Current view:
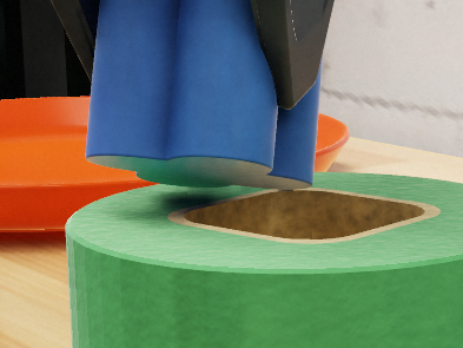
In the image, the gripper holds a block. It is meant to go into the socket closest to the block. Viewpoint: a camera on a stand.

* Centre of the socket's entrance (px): [305, 213]
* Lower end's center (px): [201, 173]
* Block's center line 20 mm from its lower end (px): [210, 68]
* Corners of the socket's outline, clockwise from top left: [162, 217], [294, 186], [444, 209], [317, 244]
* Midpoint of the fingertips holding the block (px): [205, 97]
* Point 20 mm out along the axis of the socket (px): [303, 106]
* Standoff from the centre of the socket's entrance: 0.0070 m
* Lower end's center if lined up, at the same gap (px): [304, 176]
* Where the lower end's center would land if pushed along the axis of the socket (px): [202, 210]
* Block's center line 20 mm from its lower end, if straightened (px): [197, 66]
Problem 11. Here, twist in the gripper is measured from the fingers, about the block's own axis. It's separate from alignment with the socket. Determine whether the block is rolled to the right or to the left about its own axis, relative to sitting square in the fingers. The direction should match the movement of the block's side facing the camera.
Right
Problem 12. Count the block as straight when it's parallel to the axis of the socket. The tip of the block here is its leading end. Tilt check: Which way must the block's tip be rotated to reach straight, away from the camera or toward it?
The tip must be rotated 19° away from the camera.
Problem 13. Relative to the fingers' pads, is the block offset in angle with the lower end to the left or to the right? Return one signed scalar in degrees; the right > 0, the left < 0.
0
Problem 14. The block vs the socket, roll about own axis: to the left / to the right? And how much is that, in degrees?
16° right
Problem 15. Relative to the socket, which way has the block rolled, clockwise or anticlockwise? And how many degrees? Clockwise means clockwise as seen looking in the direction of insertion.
16° anticlockwise
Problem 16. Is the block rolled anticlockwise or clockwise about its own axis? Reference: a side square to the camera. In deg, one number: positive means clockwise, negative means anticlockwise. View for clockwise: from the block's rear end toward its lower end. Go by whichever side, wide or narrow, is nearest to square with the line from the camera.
29
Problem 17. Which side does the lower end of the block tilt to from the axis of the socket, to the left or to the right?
Left
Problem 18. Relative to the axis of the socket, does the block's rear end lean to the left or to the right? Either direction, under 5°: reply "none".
Right
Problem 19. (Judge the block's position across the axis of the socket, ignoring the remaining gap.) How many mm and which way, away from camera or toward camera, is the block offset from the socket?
4.5 mm away from the camera.
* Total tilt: 20°
